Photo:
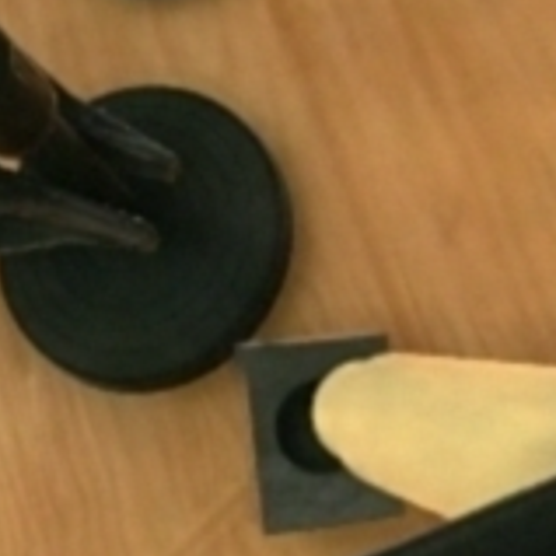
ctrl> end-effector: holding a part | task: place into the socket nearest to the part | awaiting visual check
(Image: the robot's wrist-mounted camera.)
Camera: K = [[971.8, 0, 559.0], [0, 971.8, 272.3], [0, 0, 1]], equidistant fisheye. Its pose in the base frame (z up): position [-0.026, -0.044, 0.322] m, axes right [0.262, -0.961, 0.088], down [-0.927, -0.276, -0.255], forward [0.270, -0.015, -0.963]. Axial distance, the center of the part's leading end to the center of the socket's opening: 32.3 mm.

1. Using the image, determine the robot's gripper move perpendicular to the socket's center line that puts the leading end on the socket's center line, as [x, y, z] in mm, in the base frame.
[-8.5, 0.5, -0.8]
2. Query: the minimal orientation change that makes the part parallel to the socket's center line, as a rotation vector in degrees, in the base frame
[-10, -2, -2]
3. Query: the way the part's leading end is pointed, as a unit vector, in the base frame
[0.05, 0.53, -0.84]
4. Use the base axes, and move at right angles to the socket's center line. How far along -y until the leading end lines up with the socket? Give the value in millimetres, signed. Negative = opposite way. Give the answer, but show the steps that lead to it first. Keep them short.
Move right ≈ -3.0 mm, along [0.34, -0.88, -0.33]
Move down in the image ≈ 8.0 mm, along [-0.93, -0.28, -0.22]
y: -3.0 × -0.88 + 8.0 × -0.28 = 0.4 mm
Answer: -0.4
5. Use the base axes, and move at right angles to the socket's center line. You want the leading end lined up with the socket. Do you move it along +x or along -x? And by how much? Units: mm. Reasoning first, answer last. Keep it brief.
Move right ≈ -3.0 mm, along [0.34, -0.88, -0.33]
Move down in the image ≈ 8.0 mm, along [-0.93, -0.28, -0.22]
x: -3.0 × 0.34 + 8.0 × -0.93 = -8.5 mm
Answer: -x, 8.5 mm
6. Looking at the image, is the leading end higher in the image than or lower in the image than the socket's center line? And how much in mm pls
higher, 8.0 mm
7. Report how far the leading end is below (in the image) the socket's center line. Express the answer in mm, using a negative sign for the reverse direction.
-8.0
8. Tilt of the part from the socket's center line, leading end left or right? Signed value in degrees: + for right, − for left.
-10
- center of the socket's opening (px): [322, 427]
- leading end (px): [358, 411]
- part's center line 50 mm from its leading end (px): [454, 435]
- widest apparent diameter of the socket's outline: 96 px
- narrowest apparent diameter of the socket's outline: 94 px
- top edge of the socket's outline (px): [322, 378]
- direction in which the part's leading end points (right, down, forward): [-0.57, 0.02, 0.82]
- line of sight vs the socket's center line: 13°
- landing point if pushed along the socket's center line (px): [332, 398]
